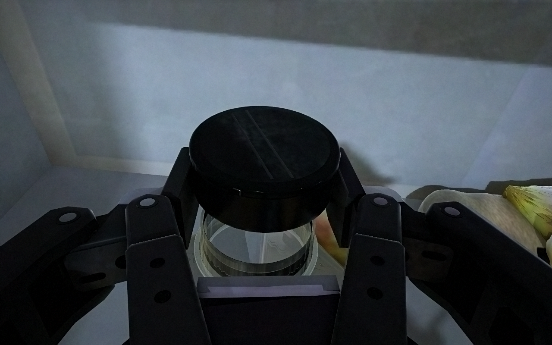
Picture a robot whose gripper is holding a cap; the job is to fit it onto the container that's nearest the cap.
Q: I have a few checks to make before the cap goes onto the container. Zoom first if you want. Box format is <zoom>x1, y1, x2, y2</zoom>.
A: <zoom>140, 80, 350, 290</zoom>
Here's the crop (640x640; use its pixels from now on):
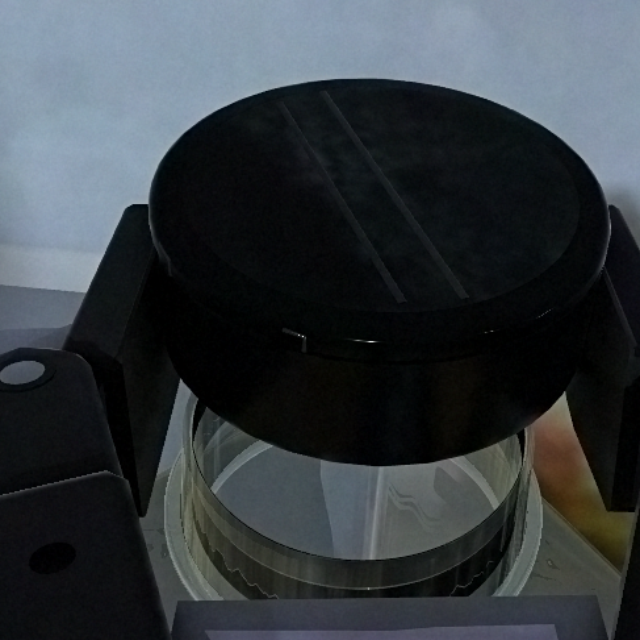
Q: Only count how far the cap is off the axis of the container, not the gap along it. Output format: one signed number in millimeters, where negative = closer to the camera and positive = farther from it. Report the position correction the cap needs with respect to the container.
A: -4
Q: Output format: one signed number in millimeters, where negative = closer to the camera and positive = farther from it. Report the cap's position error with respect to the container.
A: 4
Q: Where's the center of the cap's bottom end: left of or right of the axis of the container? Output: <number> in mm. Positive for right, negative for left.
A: 1
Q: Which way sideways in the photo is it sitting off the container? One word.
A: right
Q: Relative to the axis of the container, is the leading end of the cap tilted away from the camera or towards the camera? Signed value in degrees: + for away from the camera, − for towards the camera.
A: 0
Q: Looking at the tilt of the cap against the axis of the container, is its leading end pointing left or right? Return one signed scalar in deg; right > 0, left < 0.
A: 0
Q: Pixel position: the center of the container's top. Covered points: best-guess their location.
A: (361, 419)
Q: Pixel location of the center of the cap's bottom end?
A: (375, 307)
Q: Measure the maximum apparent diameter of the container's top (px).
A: 355
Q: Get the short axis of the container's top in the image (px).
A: 264
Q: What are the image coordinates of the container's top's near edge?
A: (350, 571)
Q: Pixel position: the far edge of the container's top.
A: (369, 304)
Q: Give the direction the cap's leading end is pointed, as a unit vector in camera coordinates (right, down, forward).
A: [-0.07, 0.77, 0.63]
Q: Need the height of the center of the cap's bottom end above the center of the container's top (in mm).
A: 17
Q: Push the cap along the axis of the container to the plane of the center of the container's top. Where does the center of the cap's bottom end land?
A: (368, 398)
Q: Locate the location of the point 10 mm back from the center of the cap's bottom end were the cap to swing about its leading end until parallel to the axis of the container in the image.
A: (379, 246)
